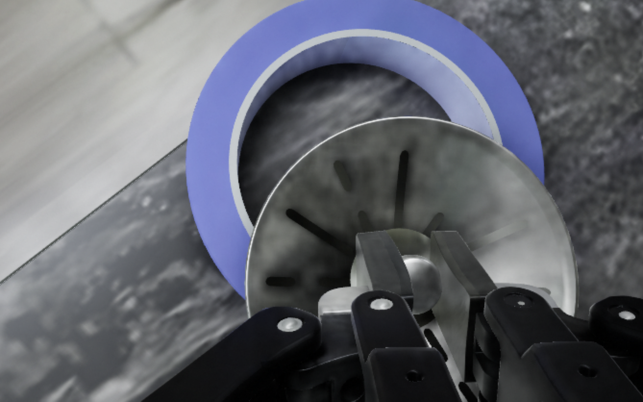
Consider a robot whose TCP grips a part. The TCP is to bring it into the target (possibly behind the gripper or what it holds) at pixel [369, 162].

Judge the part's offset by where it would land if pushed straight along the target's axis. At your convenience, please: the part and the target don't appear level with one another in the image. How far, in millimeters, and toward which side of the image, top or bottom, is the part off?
Toward the bottom, 33.0 mm

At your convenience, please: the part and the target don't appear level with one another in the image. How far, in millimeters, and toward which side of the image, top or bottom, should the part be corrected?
Toward the top, 33.0 mm

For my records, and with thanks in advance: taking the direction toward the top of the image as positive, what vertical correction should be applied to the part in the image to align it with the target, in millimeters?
+33.0 mm

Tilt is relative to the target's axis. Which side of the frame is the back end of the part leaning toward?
Left

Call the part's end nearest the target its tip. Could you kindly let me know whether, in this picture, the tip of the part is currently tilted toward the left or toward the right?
The tip is tilted toward the right.

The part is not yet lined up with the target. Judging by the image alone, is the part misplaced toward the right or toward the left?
Toward the right
